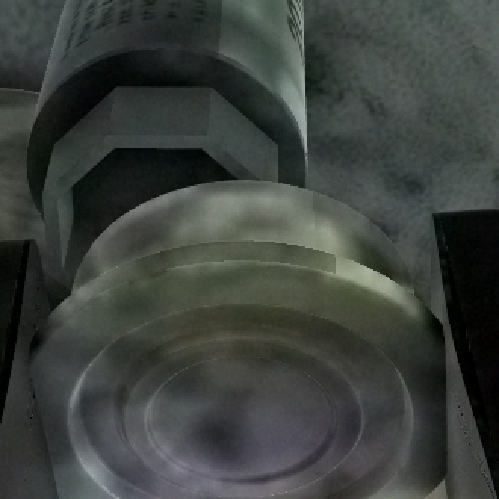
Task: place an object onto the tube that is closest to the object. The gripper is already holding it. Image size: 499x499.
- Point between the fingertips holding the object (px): [237, 313]
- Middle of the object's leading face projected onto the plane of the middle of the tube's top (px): [246, 194]
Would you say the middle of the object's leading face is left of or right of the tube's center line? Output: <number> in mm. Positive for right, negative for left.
7.7
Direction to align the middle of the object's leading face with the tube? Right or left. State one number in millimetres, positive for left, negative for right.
7.7
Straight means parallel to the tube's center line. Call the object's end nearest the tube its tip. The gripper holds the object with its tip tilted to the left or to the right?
The tip is tilted to the left.
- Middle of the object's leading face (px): [242, 307]
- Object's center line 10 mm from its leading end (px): [241, 398]
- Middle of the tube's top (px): [161, 235]
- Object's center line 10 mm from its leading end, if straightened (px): [239, 384]
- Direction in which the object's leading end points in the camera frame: [0.01, -0.64, 0.77]
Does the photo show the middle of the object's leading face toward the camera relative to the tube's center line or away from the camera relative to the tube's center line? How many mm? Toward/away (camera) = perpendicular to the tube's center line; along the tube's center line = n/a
Toward, 5.3 mm
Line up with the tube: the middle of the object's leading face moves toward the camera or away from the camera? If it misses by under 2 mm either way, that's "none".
Away
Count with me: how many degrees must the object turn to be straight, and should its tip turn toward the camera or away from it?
9 degrees, away from the camera.
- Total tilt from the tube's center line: 9 deg
